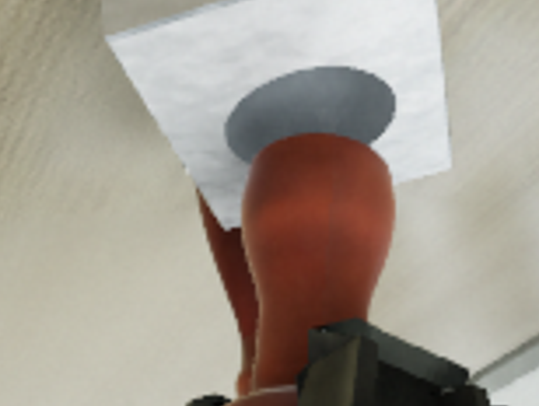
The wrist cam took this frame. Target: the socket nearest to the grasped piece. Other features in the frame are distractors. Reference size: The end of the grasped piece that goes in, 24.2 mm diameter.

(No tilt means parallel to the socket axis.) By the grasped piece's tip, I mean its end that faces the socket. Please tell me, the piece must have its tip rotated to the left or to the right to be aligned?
To the left.
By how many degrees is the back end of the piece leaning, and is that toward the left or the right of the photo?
13°, toward the left.
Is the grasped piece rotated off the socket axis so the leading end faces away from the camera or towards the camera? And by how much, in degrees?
away, 6°
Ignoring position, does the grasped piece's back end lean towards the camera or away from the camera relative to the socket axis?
towards
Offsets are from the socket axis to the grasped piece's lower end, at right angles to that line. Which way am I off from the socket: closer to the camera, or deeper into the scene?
Deeper into the scene.
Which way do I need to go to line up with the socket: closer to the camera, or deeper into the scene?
Closer to the camera.
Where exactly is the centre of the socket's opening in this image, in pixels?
(311, 122)
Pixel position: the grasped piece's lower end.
(319, 175)
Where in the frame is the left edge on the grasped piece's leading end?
(249, 179)
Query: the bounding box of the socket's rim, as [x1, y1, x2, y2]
[224, 65, 395, 170]
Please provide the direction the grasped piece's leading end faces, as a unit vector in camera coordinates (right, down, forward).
[0.04, -0.84, 0.54]
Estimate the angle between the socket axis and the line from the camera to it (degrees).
56°
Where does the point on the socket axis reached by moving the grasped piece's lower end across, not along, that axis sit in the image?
(316, 144)
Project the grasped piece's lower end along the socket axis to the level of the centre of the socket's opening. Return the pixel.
(314, 154)
